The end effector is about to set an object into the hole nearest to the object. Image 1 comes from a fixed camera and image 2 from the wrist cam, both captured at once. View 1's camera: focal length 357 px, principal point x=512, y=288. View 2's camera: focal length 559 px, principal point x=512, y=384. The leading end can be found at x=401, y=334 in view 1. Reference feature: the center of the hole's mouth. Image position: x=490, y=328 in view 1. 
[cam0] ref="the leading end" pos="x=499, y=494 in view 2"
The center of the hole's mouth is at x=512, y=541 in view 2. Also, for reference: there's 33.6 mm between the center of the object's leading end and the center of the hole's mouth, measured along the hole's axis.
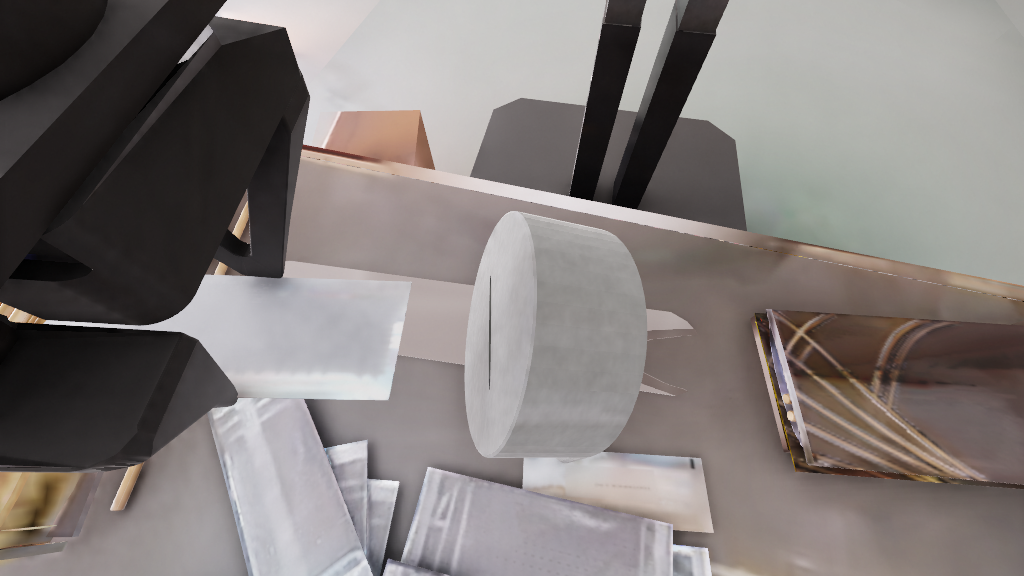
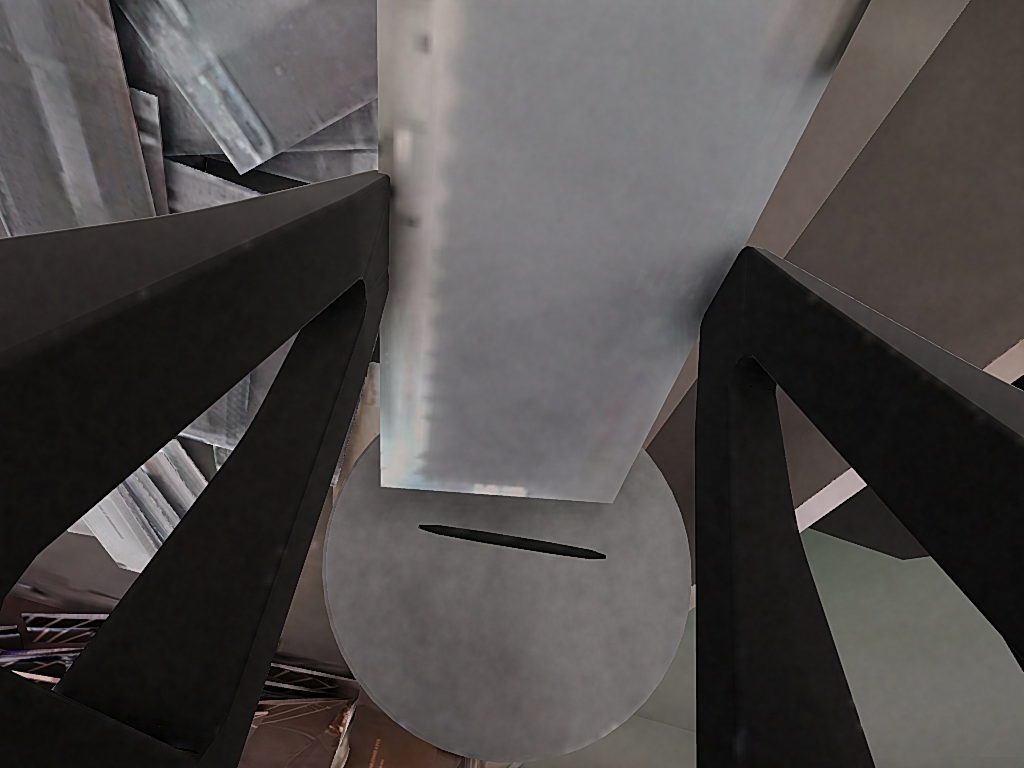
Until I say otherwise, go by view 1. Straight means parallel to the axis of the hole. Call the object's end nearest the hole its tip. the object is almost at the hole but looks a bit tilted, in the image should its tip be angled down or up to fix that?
its tip should be angled down.

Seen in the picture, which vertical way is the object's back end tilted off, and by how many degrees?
Down, 4°

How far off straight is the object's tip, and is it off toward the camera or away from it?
15°, toward the camera

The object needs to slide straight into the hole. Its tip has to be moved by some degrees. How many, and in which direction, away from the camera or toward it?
15 degrees, away from the camera.

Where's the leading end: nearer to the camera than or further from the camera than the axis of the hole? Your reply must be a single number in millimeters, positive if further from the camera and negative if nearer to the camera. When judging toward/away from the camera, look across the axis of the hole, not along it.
-2
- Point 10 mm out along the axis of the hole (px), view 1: x=465, y=325
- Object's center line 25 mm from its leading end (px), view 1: x=331, y=333
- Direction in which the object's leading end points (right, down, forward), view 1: [1.00, 0.03, 0.05]
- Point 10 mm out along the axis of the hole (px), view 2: x=516, y=531
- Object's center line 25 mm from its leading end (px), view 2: x=520, y=413
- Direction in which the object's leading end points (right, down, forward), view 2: [-0.16, 0.70, 0.70]
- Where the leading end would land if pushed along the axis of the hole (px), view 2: x=488, y=536
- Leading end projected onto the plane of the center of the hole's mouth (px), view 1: x=489, y=343
